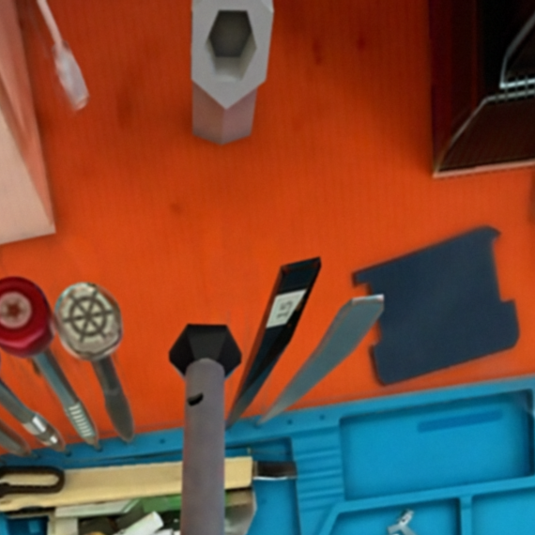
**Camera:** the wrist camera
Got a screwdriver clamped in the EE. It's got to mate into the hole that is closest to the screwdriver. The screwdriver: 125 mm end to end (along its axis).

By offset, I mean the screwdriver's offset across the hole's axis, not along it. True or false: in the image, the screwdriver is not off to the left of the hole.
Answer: False

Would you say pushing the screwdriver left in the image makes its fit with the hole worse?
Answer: Yes

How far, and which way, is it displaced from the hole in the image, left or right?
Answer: 6.9 mm left

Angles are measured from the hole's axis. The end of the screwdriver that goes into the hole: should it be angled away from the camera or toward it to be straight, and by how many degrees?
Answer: Away from the camera, 5°
